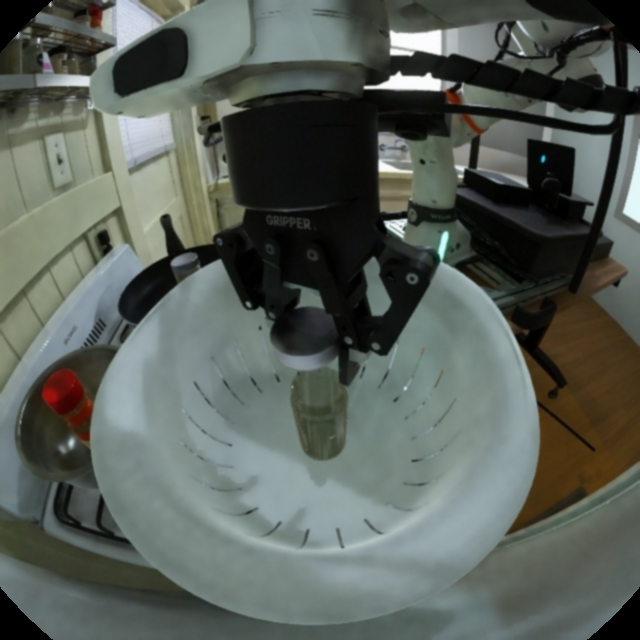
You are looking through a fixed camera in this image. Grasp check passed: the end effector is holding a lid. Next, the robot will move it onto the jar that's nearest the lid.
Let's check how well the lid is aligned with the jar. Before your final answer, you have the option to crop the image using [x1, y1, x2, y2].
[250, 320, 380, 450]
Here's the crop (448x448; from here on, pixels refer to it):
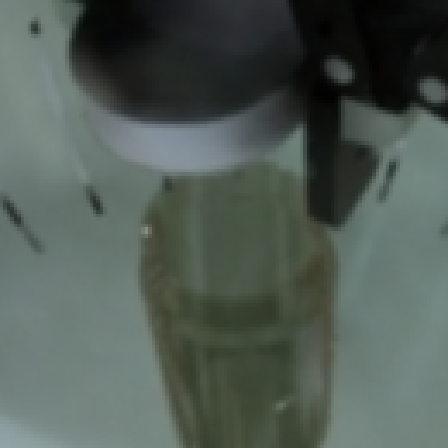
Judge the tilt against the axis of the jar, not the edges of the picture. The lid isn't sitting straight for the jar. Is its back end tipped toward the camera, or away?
Toward
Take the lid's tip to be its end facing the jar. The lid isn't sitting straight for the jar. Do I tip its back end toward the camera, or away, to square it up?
Away
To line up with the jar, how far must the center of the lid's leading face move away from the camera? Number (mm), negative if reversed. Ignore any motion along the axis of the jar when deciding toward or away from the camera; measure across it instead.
-8.1
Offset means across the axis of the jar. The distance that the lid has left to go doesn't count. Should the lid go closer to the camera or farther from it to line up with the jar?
Closer
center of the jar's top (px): (234, 225)
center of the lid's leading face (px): (199, 82)
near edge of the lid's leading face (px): (208, 177)
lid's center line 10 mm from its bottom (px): (191, 45)
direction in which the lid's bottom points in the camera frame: [0.10, 0.74, 0.67]
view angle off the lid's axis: 44 deg
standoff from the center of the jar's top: 33.9 mm
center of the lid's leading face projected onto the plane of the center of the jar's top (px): (212, 197)
